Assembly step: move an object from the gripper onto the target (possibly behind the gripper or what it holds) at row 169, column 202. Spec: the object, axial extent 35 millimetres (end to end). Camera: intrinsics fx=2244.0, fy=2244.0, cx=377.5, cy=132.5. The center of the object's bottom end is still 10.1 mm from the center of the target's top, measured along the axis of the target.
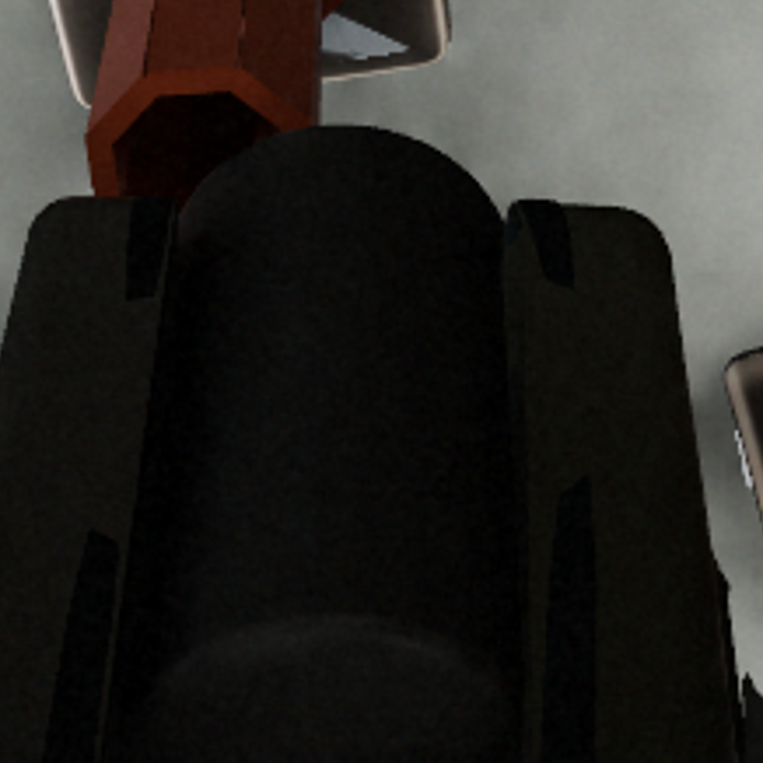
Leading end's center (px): (340, 272)
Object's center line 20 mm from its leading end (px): (338, 535)
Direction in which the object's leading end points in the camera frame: [-0.01, -0.49, 0.87]
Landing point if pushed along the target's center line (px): (340, 170)
